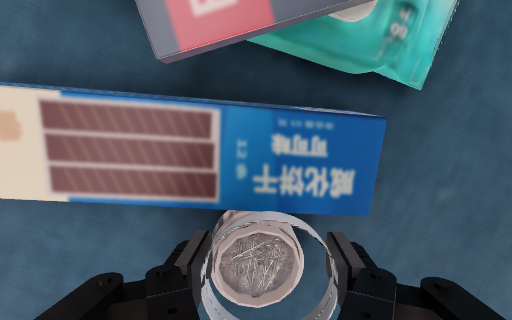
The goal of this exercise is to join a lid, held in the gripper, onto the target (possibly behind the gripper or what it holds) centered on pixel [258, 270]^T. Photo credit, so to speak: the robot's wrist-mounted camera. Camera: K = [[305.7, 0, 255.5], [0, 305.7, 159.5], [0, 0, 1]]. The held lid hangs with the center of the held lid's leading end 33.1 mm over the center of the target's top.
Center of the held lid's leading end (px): [268, 270]
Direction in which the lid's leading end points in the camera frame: [0.04, -0.15, 0.99]
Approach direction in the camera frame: [-0.11, -0.23, 0.97]
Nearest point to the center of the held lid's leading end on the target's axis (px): [266, 310]
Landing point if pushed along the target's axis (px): [260, 237]
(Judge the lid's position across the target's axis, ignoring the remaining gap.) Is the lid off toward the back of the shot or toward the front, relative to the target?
Toward the front
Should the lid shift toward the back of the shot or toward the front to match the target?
Toward the back
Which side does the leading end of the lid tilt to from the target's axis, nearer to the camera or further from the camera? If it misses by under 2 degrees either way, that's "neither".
Further
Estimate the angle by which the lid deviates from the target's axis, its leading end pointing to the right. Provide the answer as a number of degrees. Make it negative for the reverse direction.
7
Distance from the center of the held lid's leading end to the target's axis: 21.1 mm
